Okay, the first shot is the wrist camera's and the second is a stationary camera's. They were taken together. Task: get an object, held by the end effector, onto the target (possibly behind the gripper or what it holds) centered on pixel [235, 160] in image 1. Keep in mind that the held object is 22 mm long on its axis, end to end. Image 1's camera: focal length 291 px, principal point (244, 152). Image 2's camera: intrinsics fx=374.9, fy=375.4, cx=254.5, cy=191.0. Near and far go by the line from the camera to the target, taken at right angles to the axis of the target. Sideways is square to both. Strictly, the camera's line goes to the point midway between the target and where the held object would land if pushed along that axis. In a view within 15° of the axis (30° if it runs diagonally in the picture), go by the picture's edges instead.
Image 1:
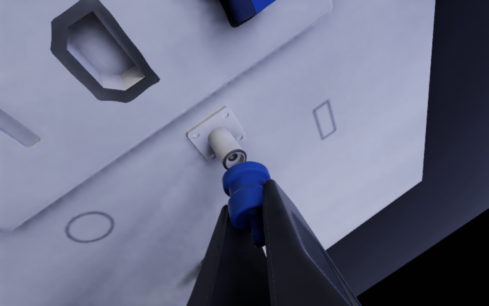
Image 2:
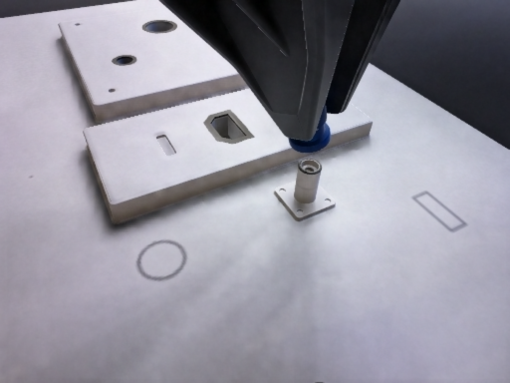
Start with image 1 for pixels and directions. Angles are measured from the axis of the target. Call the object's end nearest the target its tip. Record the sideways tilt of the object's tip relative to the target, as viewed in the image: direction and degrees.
Right, 16°

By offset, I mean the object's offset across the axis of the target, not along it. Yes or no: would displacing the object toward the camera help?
No
